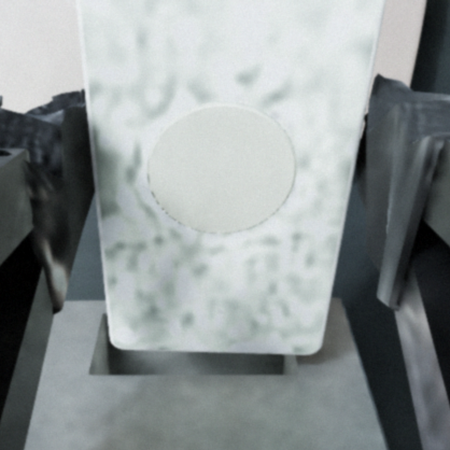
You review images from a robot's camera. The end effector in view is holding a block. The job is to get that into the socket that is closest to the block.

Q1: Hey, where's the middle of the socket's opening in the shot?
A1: (192, 341)
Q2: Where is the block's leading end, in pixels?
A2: (215, 313)
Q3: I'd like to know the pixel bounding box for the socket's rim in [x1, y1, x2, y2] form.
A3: [88, 311, 299, 375]
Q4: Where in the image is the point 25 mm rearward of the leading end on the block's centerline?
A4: (217, 199)
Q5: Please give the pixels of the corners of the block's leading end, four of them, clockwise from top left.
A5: (125, 276), (310, 279), (319, 357), (111, 351)
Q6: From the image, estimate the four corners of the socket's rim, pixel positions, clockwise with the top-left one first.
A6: (102, 313), (287, 311), (299, 375), (88, 375)
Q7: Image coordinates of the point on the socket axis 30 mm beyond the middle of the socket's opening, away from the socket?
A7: (189, 191)
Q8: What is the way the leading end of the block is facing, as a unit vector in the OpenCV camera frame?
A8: [0.07, 0.70, 0.71]
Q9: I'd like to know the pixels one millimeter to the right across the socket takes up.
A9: 5.3
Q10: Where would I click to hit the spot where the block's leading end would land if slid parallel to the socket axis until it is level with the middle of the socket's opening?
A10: (215, 339)
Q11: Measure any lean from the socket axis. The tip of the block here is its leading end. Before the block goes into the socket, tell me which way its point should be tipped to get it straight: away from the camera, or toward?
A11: Toward
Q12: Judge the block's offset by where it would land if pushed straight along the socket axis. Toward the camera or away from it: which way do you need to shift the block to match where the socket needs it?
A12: Toward
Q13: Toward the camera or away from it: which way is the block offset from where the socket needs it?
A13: Away
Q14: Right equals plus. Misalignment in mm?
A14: 4.2 mm
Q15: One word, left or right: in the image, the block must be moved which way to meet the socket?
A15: left
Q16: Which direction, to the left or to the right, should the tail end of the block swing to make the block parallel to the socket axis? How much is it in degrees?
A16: 0.8° left
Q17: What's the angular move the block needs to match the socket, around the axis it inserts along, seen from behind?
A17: 1.7 degrees counterclockwise
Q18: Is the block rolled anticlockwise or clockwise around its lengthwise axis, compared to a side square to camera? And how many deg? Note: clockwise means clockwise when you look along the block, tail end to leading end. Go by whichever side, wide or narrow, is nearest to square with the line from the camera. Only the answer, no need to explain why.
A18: 0.4° clockwise
